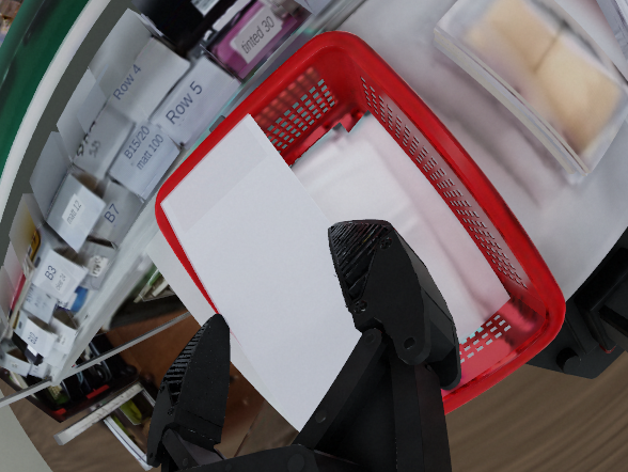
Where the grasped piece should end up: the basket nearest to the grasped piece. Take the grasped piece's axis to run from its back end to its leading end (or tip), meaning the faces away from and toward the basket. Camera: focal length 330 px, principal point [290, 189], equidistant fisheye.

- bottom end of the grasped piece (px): [274, 278]
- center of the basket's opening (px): [350, 269]
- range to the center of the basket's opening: 19.1 cm
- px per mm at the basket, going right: 1.7
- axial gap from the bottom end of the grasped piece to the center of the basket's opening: 18.8 mm
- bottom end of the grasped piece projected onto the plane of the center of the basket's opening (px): [285, 270]
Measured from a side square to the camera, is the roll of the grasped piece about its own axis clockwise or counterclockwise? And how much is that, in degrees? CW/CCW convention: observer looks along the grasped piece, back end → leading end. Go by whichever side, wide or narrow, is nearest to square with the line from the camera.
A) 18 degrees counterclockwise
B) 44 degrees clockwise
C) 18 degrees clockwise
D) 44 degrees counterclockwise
A
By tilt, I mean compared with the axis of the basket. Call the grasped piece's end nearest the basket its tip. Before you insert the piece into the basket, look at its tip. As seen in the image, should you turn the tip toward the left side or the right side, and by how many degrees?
The left side, 5 degrees
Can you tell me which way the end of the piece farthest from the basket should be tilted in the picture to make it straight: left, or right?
Right
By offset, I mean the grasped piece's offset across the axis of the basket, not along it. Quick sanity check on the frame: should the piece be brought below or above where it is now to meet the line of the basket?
Above
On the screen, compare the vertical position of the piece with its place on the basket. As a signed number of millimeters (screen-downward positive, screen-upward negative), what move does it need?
-3.4 mm
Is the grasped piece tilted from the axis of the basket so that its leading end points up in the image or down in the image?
down
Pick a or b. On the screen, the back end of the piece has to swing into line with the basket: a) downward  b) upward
a
